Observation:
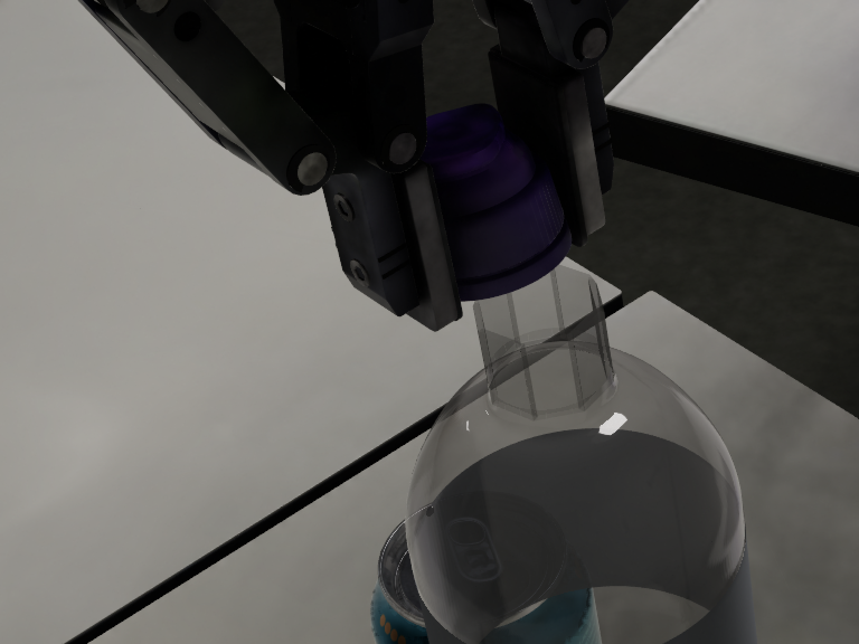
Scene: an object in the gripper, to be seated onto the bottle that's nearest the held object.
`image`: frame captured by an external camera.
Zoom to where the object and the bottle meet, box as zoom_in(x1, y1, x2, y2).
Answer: zoom_in(370, 80, 710, 420)
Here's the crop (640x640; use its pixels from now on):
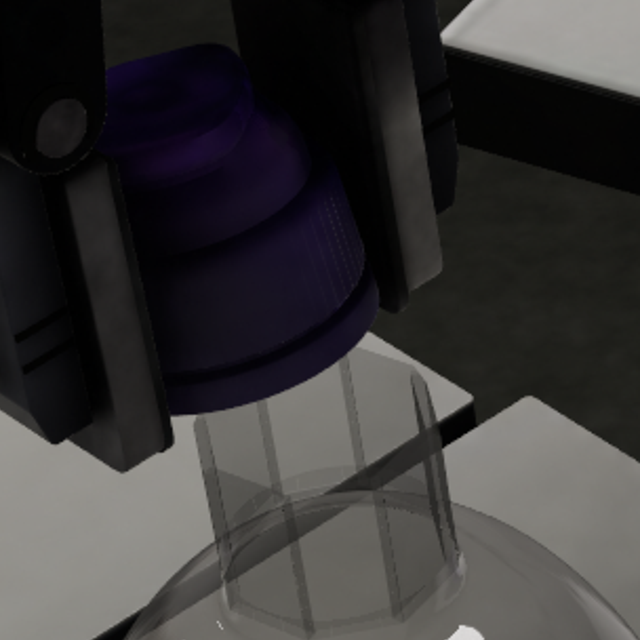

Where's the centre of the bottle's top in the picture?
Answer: (312, 420)

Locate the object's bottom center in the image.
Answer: (229, 337)

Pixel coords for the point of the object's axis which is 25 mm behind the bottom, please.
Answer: (163, 125)

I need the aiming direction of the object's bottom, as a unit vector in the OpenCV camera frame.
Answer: [0.28, 0.84, 0.47]

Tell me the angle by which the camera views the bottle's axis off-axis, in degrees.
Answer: 52°

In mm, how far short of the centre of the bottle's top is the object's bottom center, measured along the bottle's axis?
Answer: 13.1 mm

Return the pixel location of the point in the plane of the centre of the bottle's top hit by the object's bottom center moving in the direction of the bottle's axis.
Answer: (247, 435)

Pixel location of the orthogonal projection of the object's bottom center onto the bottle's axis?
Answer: (296, 321)

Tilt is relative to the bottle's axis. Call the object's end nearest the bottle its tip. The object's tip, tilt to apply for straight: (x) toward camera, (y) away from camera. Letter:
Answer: y

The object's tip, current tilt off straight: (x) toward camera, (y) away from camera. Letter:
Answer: x

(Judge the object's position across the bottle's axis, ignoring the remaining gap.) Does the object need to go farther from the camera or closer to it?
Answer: Farther from the camera, by 0.6 mm.

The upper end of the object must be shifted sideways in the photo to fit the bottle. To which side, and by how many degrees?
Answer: Right, 6°

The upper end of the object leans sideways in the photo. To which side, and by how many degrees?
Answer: Left, 6°

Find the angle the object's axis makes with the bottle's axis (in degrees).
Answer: 12°
